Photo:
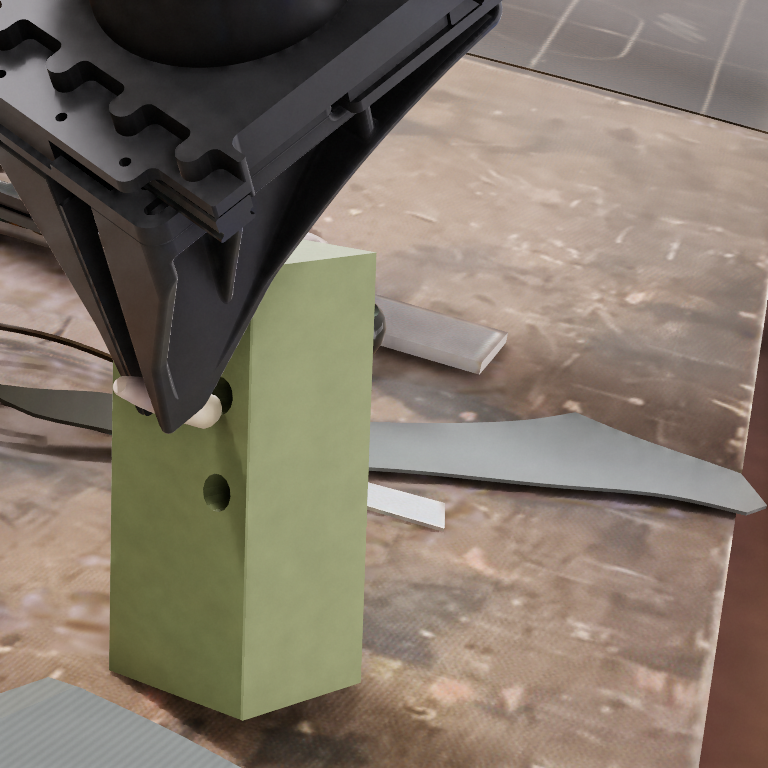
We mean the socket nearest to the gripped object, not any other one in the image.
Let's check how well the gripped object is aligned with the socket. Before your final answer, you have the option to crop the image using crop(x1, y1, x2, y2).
crop(120, 330, 280, 490)
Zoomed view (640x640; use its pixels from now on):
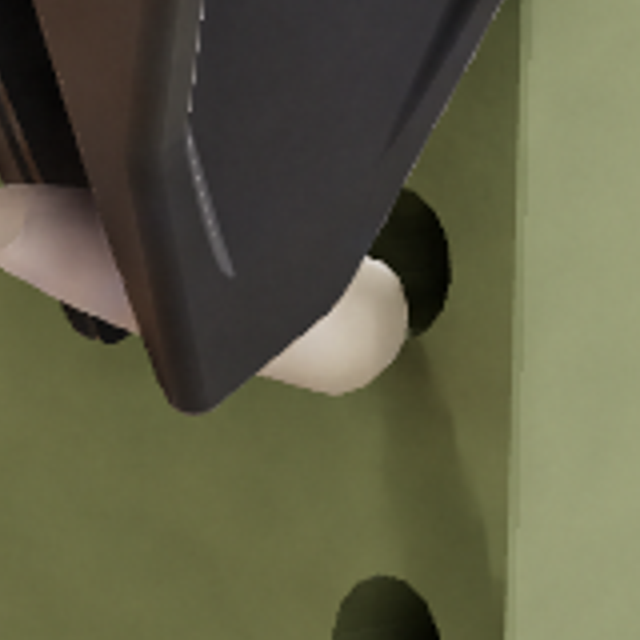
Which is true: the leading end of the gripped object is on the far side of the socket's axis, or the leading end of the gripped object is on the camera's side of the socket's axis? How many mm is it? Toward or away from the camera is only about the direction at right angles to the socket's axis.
Far side, 2 mm
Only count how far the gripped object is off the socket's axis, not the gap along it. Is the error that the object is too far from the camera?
Yes
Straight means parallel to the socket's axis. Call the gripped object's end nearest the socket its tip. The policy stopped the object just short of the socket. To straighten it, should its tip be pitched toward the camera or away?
Its tip should be pitched toward the camera.
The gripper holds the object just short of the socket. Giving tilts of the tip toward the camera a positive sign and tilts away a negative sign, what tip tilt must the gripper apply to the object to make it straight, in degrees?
+13°
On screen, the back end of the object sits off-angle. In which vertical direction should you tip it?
Down
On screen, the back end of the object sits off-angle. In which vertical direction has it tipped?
Up
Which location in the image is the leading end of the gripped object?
x=365, y=330
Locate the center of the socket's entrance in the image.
x=395, y=263
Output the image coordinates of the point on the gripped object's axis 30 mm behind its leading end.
x=47, y=232
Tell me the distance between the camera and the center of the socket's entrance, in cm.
54.8 cm
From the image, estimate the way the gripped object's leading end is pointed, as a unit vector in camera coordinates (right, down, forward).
[0.53, 0.19, 0.82]
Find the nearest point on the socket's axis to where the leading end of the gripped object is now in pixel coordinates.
x=378, y=266
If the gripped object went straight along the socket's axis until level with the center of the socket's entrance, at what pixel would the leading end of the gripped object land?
x=382, y=326
